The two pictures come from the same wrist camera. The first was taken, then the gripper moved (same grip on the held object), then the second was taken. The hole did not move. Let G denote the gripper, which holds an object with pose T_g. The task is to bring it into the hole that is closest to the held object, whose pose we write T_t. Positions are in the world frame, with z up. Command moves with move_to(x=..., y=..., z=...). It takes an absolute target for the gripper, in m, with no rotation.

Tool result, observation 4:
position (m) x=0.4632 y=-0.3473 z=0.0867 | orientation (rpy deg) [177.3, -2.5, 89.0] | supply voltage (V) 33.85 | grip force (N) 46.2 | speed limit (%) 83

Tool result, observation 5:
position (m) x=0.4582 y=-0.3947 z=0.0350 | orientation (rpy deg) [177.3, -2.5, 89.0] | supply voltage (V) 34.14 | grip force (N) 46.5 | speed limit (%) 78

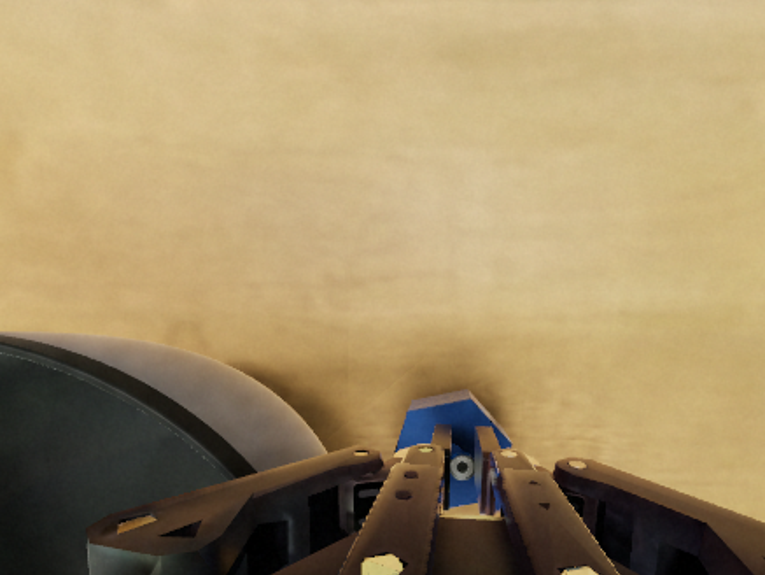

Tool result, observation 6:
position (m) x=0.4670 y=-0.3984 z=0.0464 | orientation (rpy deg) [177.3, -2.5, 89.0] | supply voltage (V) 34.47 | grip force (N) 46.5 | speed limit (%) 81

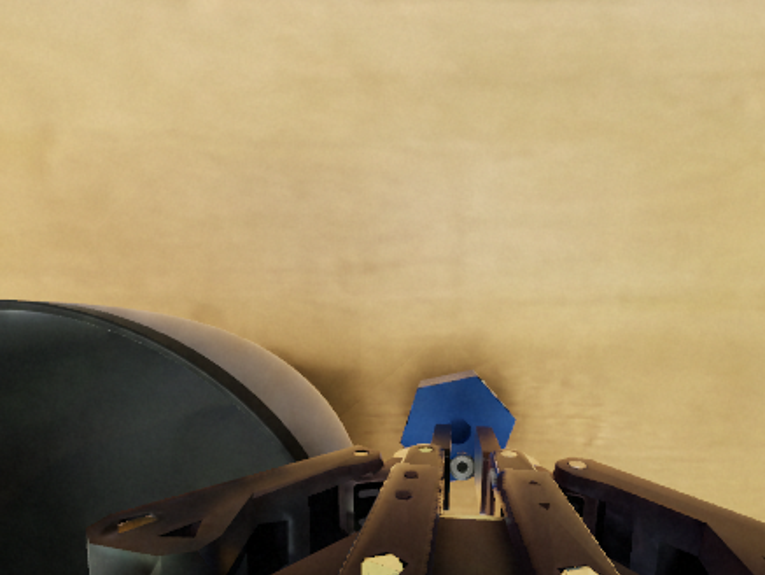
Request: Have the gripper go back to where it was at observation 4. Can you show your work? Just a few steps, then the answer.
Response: Now at x=0.4670 y=-0.3984 z=0.0464
Move by x=-0.0038 y=0.0511 z=0.0403
x: 0.4670 - 0.0038 = 0.4632
y: -0.3984 + 0.0511 = -0.3473
z: 0.0464 + 0.0403 = 0.0867
=> move_to(x=0.4632, y=-0.3473, z=0.0867)
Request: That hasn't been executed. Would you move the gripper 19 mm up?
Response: move_to(x=0.4670, y=-0.3984, z=0.0654)
